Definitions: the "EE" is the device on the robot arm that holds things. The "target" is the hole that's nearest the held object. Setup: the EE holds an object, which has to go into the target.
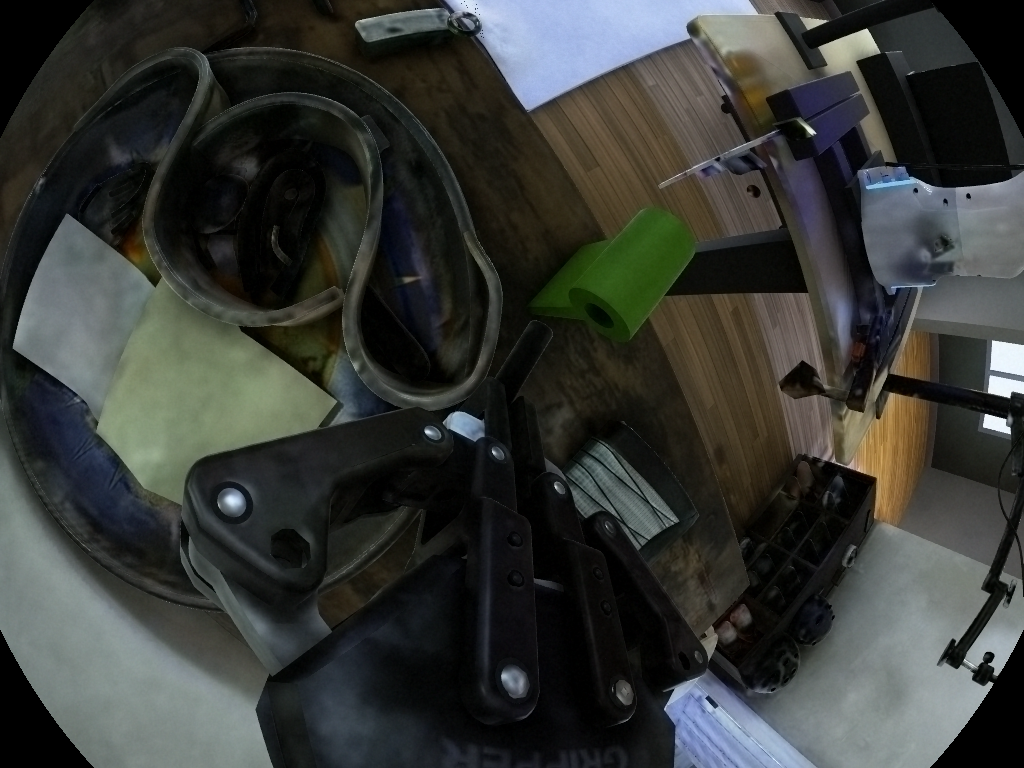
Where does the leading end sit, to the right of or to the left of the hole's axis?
left

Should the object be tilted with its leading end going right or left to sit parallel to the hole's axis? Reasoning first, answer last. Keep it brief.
Leading end at x=543, y=325
20 mm back along its center line: x=515, y=370
If it were straight, that would be at x=508, y=365
The difference has a component of 8.5 px right
At about 2.72 px/mm, that's 8.5 / 2.72 = 3.1 mm
Its tail end leans asin(3.1 / 20) = 9° that way, so its leading end points left
Answer: right

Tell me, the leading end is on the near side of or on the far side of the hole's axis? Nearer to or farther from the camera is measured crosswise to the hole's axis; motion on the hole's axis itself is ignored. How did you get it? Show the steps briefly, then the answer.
Leading end at x=543, y=325, hole at x=598, y=315
Gap along the axis ≈ 19.5 mm
Pushed straight in, it lands at x=575, y=289
Its miss has a component of 4.3 px to the near side
Scale that way ≈ 0.95 px/mm
Offset = 4.3 / 0.95 = 4.5 mm
Answer: near side

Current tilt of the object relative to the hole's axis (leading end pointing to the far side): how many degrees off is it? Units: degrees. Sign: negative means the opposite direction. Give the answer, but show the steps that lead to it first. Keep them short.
If it were straight, the object would be seen about 75° from end-on
It's seen about 76° from end-on
Its tail end leans 76 - 75 = 1° to the far side, so its leading end points to the near side
Answer: -1
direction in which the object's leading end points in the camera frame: [0.53, -0.85, 0.07]
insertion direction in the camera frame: [0.65, -0.75, 0.10]
